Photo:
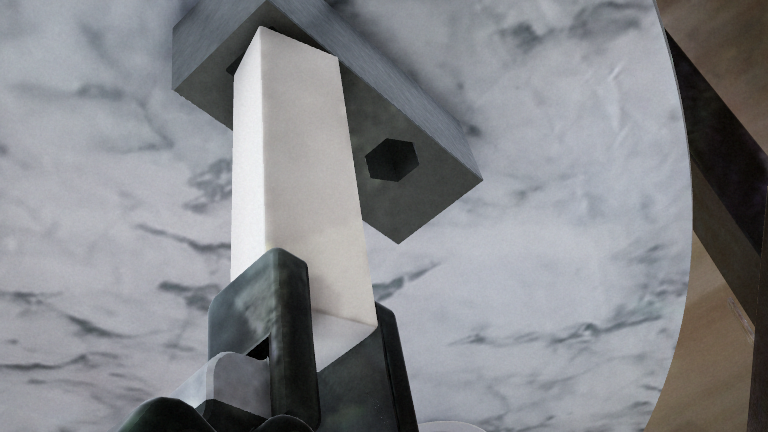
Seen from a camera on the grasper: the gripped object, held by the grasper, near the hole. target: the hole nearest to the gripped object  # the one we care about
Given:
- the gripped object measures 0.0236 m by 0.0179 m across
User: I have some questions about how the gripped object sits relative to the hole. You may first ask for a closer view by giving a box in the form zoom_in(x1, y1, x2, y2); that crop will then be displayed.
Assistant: zoom_in(140, 0, 500, 360)
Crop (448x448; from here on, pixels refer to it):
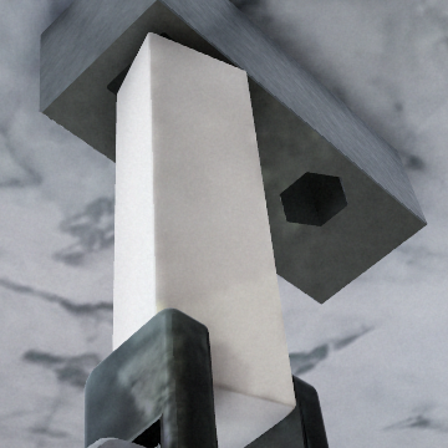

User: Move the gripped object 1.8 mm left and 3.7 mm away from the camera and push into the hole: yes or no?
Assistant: No. Swing the gripped object's back end 3° right, pivoting on its leading end. Turn it 19° clockwise, as seen from its back end. Then make that move, and guide it straight in.

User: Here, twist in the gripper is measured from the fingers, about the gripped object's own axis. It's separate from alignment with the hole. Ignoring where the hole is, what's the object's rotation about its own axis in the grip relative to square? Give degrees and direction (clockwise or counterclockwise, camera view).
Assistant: 16° counterclockwise

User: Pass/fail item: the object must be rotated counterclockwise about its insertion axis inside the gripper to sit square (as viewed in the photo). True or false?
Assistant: False

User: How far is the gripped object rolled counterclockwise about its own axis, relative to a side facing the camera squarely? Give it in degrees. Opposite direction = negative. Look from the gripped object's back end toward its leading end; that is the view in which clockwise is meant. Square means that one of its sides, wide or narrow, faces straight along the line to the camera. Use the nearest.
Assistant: -28

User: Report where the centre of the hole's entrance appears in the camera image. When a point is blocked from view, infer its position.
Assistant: (174, 91)

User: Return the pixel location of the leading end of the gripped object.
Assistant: (181, 82)

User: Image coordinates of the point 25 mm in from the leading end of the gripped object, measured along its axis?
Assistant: (186, 150)

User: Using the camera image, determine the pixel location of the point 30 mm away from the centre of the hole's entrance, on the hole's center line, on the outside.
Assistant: (187, 172)

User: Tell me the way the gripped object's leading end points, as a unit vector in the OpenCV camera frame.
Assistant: [-0.12, -0.68, 0.72]

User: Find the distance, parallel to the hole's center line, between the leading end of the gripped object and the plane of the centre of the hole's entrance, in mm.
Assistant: 2.5 mm

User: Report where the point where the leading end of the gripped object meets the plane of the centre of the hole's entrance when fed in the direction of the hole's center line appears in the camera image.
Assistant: (180, 76)

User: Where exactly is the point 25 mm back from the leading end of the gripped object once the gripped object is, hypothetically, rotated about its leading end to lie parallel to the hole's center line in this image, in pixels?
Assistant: (192, 149)

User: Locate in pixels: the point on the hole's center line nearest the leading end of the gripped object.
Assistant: (175, 97)
